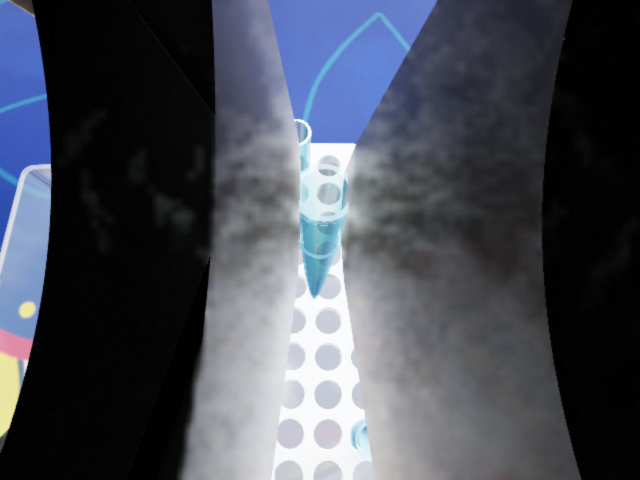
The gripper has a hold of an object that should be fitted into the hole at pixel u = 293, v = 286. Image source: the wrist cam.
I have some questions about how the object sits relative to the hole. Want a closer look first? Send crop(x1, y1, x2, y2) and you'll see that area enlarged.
crop(260, 260, 360, 360)
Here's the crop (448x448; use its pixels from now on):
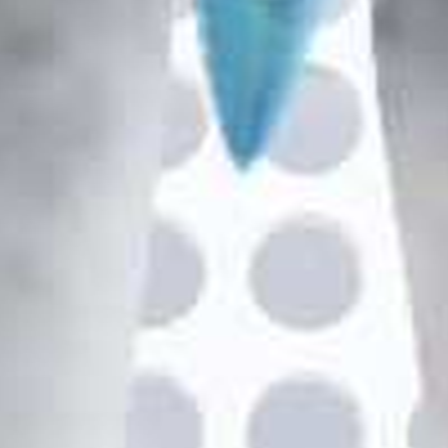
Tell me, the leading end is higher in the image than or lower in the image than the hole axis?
Lower
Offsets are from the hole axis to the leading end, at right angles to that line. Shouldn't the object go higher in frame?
Yes
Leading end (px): (242, 166)
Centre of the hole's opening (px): (151, 117)
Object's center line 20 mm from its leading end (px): (249, 89)
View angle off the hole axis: 14°
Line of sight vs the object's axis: 13°
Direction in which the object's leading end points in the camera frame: [-0.03, 0.34, 0.94]
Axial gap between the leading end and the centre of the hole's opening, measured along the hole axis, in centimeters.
Unclear when looking along the axis: probably 0 to 1 cm. A look from the side would help.
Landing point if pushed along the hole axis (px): (242, 175)
